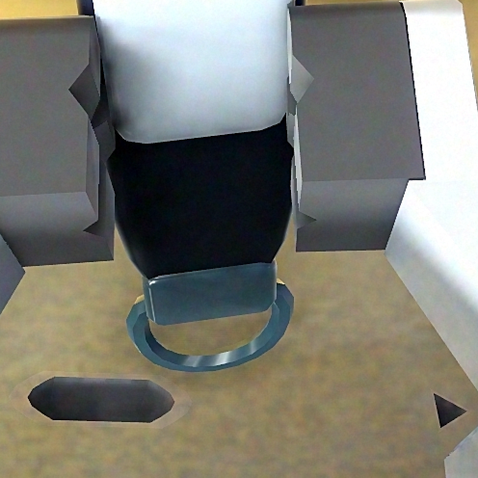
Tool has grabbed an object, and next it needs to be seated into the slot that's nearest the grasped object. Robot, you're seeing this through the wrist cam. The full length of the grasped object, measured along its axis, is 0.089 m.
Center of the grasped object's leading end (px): (213, 365)
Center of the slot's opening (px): (102, 399)
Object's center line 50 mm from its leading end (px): (199, 118)
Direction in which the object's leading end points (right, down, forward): [0.00, 0.66, 0.75]
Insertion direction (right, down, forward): [-0.23, 0.66, 0.72]
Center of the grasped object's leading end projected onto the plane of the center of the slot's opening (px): (184, 438)
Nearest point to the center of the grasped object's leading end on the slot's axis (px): (122, 322)
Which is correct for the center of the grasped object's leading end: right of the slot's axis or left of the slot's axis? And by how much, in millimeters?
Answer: Right, 13.4 mm
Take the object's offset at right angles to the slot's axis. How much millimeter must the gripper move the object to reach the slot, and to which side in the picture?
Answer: 13.4 mm to the left
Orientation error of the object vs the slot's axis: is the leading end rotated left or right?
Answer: Right
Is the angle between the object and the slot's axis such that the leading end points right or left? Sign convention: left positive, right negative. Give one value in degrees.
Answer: -12
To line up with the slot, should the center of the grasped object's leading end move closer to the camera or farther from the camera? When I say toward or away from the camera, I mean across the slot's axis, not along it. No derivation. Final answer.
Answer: Farther
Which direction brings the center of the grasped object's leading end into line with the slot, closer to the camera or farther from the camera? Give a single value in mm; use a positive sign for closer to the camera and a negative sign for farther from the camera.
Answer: -1.8
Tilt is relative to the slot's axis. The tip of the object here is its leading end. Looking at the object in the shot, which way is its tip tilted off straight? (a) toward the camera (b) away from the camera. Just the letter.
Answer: b
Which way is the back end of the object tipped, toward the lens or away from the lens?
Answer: Toward the lens
